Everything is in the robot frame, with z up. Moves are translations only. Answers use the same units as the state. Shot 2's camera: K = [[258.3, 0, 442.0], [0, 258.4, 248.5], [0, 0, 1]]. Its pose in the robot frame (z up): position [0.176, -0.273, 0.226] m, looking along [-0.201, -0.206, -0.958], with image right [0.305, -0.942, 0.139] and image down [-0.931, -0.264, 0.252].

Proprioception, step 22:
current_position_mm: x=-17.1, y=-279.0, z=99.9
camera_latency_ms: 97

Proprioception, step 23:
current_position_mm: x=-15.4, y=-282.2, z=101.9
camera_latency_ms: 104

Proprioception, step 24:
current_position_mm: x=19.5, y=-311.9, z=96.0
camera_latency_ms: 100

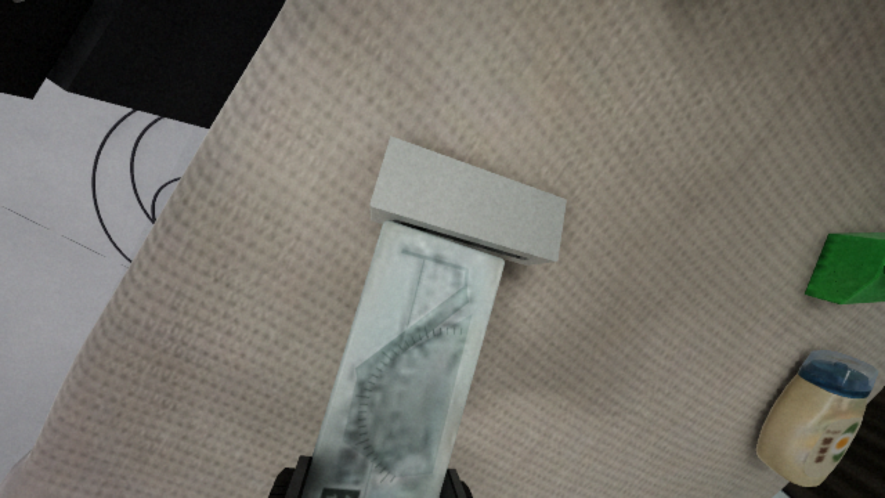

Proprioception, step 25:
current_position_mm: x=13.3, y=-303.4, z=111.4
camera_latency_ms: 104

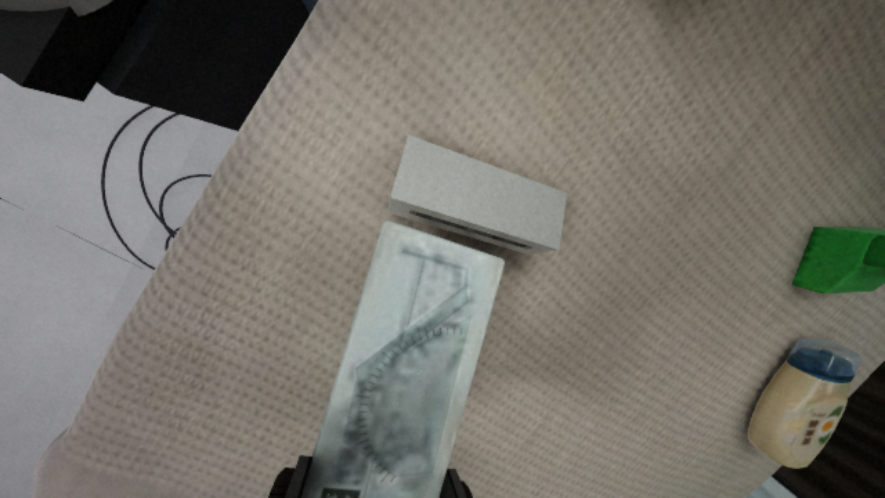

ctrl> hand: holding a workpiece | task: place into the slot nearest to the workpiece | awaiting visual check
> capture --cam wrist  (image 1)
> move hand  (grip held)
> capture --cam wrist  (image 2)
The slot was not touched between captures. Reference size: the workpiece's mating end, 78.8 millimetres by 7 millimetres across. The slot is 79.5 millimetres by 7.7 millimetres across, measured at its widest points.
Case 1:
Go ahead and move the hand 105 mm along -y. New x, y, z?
x=13.3, y=-408.4, z=111.4
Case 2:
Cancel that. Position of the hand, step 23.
x=-15.4, y=-282.2, z=101.9
